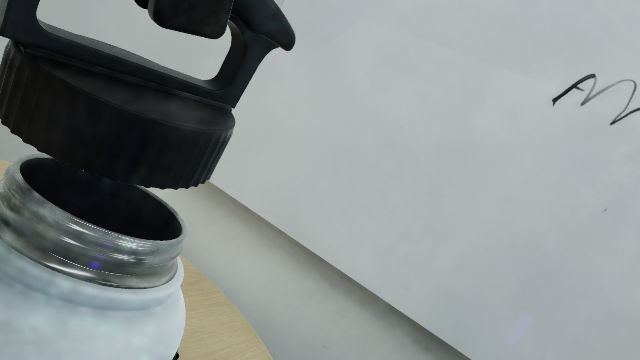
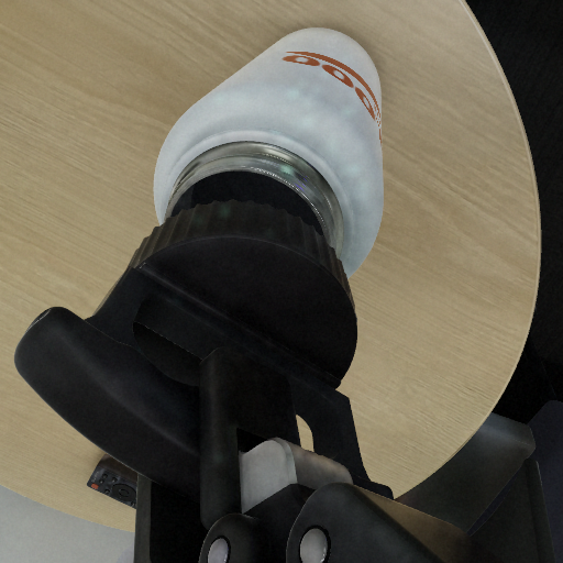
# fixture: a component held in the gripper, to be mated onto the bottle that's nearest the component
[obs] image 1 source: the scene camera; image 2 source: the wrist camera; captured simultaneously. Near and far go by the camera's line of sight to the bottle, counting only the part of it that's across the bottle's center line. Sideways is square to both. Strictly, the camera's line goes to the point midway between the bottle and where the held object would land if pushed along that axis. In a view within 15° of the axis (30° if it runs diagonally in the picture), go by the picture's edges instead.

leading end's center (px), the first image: [114, 135]
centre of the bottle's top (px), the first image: [109, 196]
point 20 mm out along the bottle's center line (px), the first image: [137, 144]
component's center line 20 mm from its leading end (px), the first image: [135, 80]
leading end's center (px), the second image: [238, 300]
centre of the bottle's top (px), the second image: [245, 249]
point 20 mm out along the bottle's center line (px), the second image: [230, 280]
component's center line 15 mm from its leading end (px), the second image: [235, 331]
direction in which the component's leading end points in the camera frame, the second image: [-0.03, -0.55, 0.83]
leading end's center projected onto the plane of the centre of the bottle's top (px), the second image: [251, 269]
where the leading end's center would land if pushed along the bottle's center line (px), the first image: [87, 185]
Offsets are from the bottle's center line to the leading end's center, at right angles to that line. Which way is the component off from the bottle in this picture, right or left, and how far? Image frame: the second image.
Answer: Right, 4 mm
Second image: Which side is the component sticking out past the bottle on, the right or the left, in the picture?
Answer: right
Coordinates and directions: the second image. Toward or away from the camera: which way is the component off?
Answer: Away from the camera
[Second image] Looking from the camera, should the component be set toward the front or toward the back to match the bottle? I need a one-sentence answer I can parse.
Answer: It should be set toward the front.
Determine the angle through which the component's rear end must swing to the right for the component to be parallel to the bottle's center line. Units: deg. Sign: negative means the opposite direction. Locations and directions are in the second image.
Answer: -11
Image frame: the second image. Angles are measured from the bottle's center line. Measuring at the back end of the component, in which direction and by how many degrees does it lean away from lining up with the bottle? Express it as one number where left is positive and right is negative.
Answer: -11°
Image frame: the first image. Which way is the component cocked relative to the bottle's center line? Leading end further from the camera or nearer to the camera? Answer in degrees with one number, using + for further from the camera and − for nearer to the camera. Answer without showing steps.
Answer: +9
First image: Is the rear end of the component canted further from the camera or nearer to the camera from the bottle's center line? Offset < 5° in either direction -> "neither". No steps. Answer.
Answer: nearer
